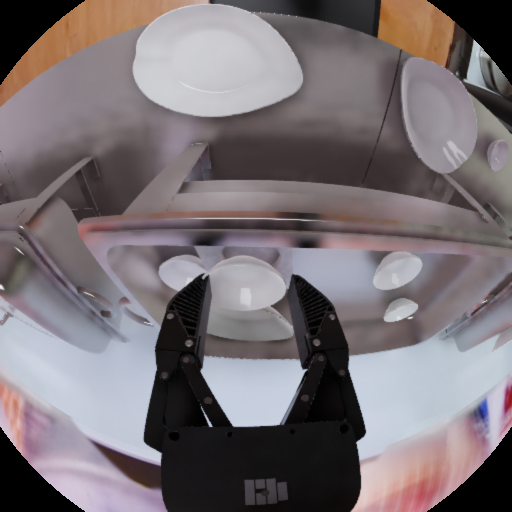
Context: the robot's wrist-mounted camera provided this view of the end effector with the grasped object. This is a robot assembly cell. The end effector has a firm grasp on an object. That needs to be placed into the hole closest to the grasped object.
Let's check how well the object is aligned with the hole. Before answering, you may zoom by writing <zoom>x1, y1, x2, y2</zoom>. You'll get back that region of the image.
<zoom>170, 180, 310, 320</zoom>
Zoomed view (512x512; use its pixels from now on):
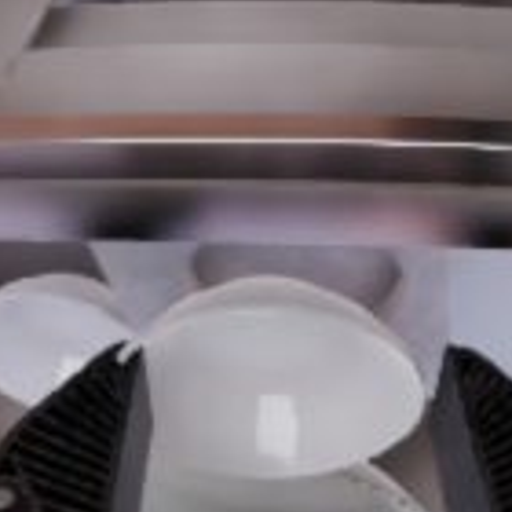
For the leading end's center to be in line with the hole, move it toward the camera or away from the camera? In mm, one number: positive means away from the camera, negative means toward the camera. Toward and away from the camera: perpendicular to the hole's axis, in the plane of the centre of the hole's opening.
5.5
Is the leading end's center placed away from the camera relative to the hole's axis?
no
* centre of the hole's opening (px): [293, 294]
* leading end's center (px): [268, 323]
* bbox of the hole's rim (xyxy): [183, 214, 405, 358]
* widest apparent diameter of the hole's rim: 223 px
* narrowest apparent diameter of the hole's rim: 142 px
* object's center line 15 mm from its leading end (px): [267, 376]
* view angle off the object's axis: 52.8°
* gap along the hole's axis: 14.3 mm
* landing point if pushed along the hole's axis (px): [272, 278]
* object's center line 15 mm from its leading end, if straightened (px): [263, 376]
